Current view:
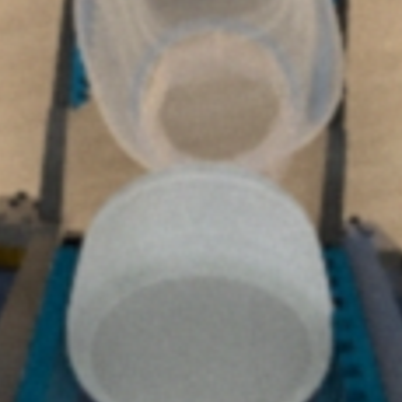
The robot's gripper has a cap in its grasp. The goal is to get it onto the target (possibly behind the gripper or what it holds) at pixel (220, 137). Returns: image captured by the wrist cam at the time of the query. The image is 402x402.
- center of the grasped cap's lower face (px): [200, 255]
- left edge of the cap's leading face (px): [89, 257]
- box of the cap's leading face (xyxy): [89, 157, 313, 337]
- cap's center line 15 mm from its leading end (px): [200, 324]
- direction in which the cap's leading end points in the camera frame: [0.03, -0.33, 0.94]
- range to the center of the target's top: 13.1 cm
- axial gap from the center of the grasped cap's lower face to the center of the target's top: 26 mm
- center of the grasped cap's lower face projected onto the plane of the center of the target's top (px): [200, 178]

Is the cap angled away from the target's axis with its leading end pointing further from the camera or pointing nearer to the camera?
nearer

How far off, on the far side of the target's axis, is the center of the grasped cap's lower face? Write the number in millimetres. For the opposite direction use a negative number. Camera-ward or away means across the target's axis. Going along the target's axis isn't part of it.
+8

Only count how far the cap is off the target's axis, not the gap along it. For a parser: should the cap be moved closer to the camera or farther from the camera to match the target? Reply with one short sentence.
It should be moved closer to the camera.
